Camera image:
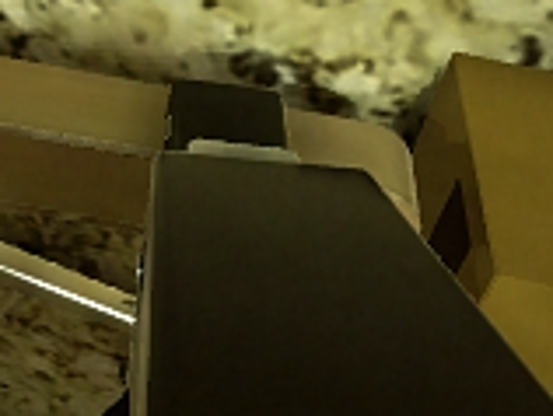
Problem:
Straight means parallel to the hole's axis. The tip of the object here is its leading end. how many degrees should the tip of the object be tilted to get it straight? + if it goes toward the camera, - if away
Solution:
+2°
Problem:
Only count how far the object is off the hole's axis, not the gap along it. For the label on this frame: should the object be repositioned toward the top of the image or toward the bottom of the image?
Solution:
Bottom
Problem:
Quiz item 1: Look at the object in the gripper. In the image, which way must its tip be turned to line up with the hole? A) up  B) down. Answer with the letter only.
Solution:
B
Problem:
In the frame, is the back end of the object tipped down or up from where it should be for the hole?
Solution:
down
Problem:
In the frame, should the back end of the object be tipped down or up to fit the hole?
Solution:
up
